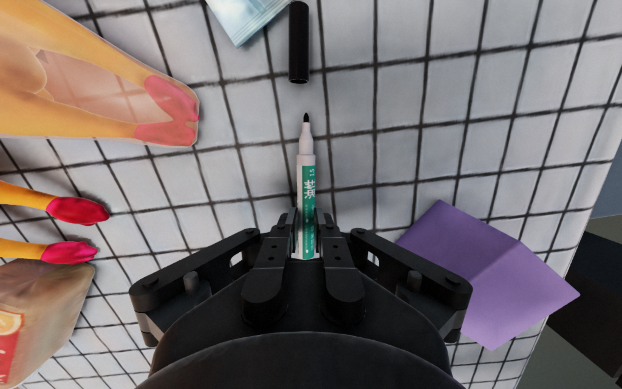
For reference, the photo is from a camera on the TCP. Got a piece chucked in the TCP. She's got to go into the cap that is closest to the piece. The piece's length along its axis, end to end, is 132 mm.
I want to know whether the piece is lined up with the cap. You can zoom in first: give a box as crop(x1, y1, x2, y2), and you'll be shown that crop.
crop(260, 50, 360, 150)
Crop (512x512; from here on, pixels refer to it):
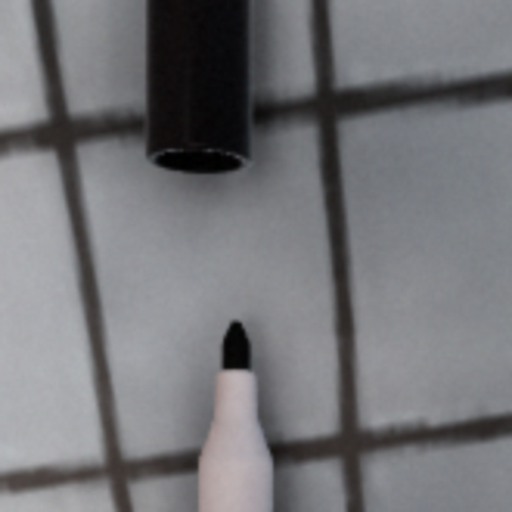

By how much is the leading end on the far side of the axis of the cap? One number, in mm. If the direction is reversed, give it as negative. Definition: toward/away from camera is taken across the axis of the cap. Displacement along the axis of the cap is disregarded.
1.6

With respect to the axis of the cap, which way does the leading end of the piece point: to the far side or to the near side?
far side

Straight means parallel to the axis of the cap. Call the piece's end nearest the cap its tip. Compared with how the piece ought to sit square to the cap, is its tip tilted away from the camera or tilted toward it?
Away from the camera

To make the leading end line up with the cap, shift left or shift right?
left

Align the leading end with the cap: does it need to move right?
no

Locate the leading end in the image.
(236, 322)

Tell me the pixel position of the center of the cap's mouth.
(198, 162)

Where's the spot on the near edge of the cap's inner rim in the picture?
(198, 150)

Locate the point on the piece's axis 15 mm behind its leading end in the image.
(235, 427)

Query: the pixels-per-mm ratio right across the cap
7.1

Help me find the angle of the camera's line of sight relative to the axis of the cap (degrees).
78

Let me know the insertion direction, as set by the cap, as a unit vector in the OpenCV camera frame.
[0.02, -0.94, -0.34]

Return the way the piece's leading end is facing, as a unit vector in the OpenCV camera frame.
[0.01, -0.97, -0.24]

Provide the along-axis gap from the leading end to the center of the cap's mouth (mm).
20.3

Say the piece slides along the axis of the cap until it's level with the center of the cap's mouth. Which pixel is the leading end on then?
(237, 166)
